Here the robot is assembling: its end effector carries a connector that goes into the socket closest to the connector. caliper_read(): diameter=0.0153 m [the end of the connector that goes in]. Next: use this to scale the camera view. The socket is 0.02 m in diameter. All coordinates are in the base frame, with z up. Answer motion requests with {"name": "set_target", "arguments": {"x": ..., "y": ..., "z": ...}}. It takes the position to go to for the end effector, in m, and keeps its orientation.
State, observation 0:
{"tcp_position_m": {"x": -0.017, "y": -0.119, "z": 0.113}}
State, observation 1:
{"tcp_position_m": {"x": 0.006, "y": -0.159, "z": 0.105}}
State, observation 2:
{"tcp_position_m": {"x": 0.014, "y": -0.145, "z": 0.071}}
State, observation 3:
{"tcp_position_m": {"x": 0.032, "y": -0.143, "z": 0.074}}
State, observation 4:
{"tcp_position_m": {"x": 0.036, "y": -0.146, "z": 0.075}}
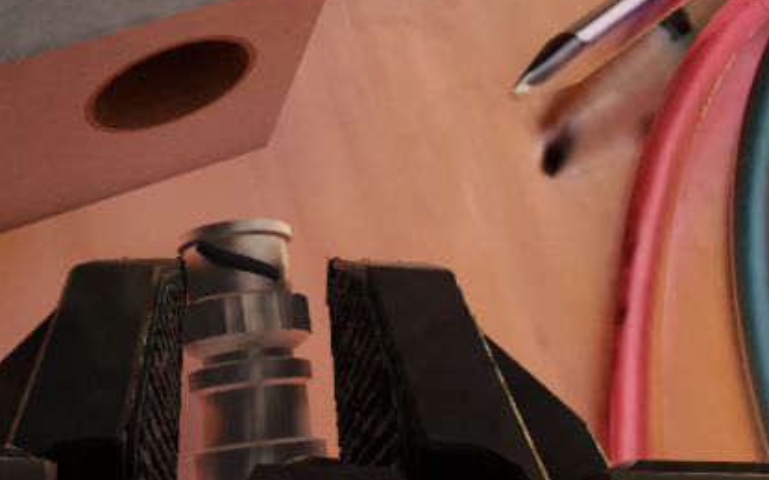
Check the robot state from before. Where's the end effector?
{"x": 0.036, "y": -0.146, "z": 0.075}

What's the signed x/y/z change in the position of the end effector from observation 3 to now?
{"x": 0.004, "y": -0.003, "z": 0.001}
